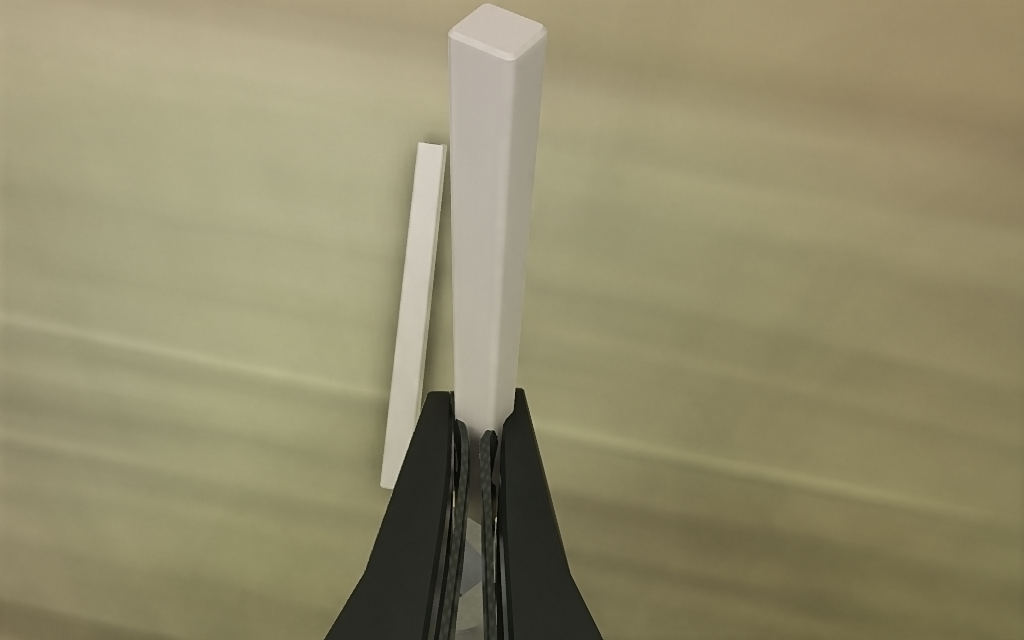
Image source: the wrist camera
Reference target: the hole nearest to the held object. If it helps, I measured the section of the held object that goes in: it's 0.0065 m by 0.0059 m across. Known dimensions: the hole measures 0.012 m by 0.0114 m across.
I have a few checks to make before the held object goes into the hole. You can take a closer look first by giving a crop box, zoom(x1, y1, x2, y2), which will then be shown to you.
zoom(260, 280, 620, 640)
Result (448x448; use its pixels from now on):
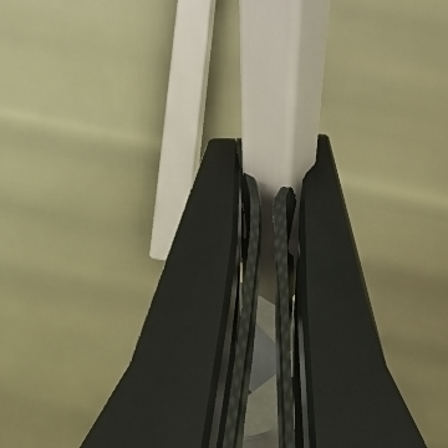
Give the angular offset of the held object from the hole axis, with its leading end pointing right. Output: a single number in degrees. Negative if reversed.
0
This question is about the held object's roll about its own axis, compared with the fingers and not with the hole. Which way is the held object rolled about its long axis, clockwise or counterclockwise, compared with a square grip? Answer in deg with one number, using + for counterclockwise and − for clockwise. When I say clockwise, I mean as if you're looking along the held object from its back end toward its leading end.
-32
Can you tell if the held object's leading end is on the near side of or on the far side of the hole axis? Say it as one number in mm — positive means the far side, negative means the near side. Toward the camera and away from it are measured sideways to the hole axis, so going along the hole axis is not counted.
-6
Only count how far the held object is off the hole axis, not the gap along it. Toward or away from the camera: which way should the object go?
Away from the camera
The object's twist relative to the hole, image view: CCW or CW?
CCW
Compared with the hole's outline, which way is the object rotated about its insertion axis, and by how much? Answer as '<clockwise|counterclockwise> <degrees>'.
counterclockwise 16
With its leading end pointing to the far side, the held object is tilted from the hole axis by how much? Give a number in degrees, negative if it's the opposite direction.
3
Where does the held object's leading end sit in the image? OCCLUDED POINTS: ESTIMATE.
(274, 282)
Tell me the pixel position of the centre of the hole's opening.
(237, 355)
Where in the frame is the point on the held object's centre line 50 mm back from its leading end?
(284, 16)
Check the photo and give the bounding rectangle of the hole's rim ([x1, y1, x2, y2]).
[181, 307, 292, 407]
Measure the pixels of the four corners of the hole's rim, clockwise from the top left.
(181, 349), (241, 307), (292, 361), (232, 407)
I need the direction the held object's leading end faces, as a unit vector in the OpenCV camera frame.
[-0.04, 0.66, 0.75]
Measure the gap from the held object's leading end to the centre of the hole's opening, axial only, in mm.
29 mm
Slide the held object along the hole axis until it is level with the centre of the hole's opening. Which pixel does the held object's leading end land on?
(269, 394)
